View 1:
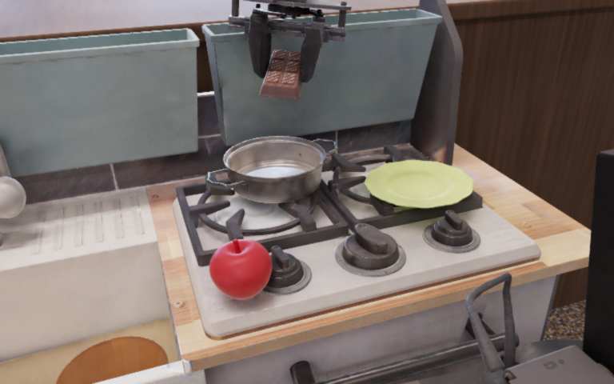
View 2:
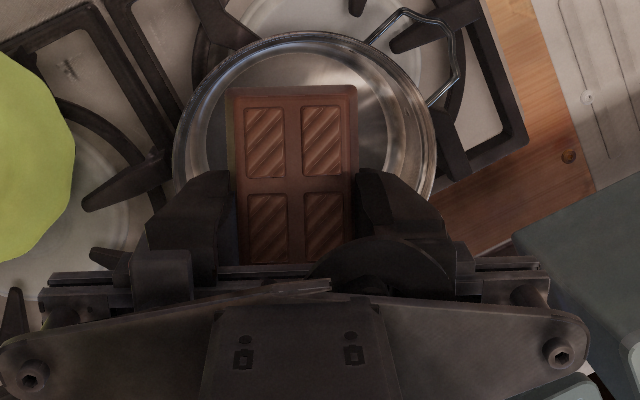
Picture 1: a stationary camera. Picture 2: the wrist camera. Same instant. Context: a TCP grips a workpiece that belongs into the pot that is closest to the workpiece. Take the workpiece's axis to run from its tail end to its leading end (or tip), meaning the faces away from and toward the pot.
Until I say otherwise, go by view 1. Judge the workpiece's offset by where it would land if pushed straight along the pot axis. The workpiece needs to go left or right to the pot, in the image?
Left
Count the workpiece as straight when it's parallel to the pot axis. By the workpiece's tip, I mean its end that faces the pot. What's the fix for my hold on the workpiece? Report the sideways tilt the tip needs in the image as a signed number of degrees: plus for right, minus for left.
3.5°
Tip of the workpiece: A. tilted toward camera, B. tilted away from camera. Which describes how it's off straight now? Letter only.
B
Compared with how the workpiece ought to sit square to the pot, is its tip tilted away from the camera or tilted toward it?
Away from the camera
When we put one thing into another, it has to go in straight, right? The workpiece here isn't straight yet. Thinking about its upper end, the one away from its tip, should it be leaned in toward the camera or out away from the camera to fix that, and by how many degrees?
Out away from the camera, 13.2 degrees.
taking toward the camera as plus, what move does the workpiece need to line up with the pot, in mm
-12 mm
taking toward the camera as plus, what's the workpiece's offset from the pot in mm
+12 mm
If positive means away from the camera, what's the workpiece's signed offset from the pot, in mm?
-12 mm
